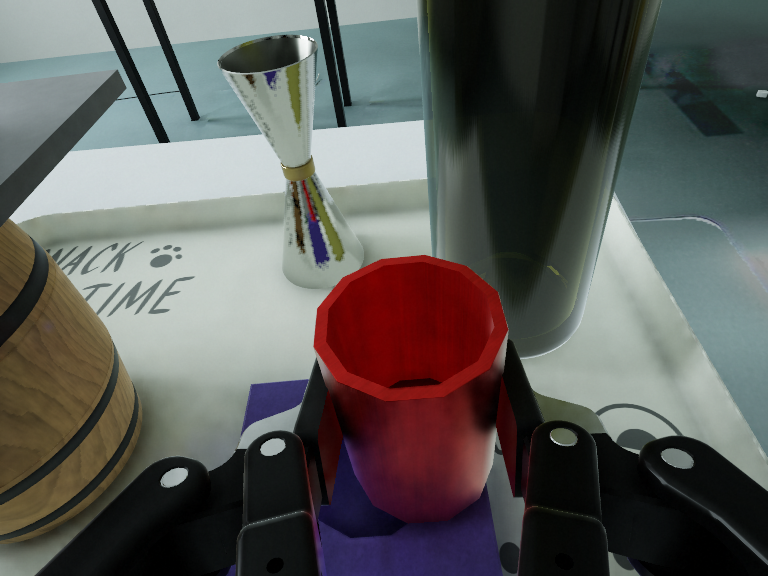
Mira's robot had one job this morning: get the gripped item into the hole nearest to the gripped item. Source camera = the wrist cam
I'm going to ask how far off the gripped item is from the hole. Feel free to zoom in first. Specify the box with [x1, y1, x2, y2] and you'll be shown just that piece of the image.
[200, 106, 670, 576]
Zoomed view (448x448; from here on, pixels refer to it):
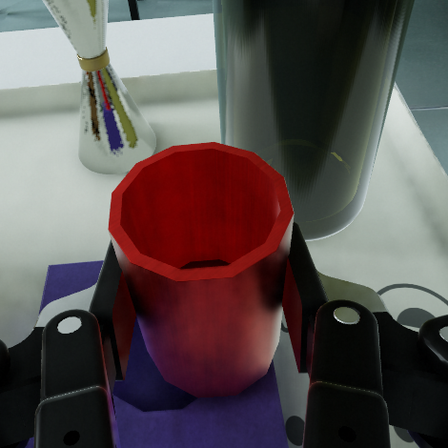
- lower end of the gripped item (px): (211, 330)
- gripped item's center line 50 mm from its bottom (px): (202, 241)
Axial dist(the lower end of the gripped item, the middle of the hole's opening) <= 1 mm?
yes
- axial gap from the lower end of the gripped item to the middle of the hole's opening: 0.6 mm
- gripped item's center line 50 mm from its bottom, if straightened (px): (200, 242)
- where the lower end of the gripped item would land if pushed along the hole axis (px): (211, 330)
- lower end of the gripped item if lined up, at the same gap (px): (161, 340)
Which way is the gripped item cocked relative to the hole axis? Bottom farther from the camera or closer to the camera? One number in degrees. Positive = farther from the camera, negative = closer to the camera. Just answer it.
0
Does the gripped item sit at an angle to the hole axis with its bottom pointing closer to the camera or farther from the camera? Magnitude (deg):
0°
